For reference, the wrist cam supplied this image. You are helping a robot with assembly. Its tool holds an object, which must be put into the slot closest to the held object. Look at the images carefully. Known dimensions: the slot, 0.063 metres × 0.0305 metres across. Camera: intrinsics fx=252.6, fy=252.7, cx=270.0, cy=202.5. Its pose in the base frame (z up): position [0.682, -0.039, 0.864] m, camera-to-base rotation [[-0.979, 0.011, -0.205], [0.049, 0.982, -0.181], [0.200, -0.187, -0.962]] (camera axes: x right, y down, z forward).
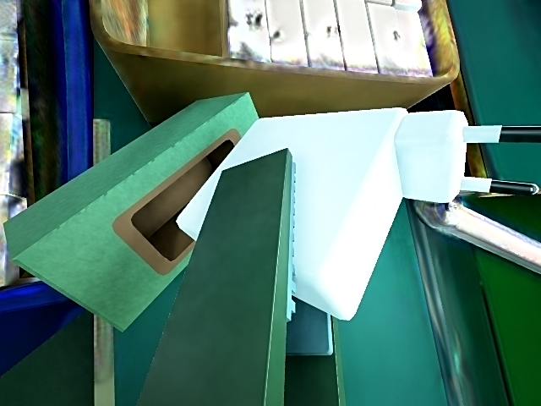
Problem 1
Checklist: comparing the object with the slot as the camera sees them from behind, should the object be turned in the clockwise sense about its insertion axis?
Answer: Yes

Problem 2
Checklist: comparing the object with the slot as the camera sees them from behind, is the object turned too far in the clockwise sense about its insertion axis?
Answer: No

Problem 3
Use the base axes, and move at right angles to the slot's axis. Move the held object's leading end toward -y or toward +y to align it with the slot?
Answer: +y

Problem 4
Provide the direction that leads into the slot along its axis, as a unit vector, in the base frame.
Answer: [0.59, -0.33, -0.74]

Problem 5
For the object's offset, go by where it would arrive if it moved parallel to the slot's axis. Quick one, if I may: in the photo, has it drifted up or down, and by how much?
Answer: Up, 10 mm

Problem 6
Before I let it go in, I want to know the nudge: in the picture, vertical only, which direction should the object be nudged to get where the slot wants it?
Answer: Down

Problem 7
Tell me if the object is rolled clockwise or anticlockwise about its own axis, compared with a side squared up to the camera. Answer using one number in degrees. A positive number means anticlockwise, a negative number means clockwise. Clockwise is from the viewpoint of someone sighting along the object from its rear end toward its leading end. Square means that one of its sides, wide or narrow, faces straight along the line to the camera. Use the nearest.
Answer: -34

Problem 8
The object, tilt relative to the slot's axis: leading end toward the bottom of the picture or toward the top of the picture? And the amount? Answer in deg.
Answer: 1° down

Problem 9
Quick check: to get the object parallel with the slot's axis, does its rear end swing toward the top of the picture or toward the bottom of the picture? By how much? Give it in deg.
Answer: 1° down

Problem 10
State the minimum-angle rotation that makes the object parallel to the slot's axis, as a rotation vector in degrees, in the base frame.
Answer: [0, 0, 0]

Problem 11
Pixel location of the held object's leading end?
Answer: (235, 184)

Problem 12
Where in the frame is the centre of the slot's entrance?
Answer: (201, 197)

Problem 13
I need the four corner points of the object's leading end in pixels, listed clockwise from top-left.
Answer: (256, 118), (279, 158), (213, 254), (171, 220)

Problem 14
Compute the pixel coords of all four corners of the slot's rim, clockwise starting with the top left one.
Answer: (127, 219), (230, 136), (252, 182), (170, 264)

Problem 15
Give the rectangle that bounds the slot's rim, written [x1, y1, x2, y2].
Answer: [127, 136, 252, 264]

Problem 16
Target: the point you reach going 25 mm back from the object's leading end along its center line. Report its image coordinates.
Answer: (278, 192)

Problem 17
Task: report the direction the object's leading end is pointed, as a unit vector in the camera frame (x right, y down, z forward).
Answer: [-0.74, -0.16, 0.66]

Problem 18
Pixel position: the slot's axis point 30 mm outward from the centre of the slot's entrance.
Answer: (241, 208)

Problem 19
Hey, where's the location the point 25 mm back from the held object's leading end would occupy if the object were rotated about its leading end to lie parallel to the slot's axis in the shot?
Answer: (278, 192)

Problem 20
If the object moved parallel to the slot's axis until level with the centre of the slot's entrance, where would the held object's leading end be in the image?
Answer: (205, 178)

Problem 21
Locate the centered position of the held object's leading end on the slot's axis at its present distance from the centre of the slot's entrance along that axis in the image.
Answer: (231, 205)
